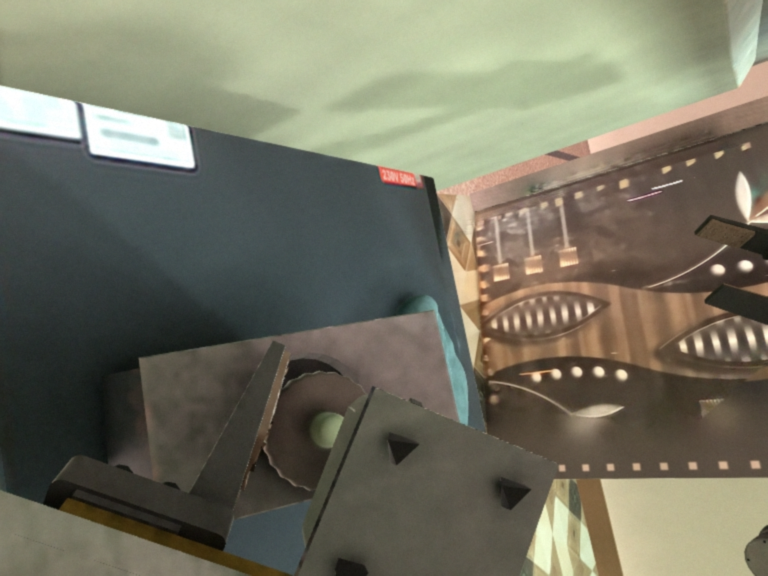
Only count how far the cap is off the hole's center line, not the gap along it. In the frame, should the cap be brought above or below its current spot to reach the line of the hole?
Above
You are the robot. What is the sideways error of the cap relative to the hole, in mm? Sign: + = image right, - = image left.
+1.9 mm
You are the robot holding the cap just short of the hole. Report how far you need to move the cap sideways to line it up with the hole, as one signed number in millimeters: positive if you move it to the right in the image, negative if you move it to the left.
-1.9 mm
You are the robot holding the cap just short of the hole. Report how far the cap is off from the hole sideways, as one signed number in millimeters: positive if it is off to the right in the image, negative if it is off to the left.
+1.9 mm
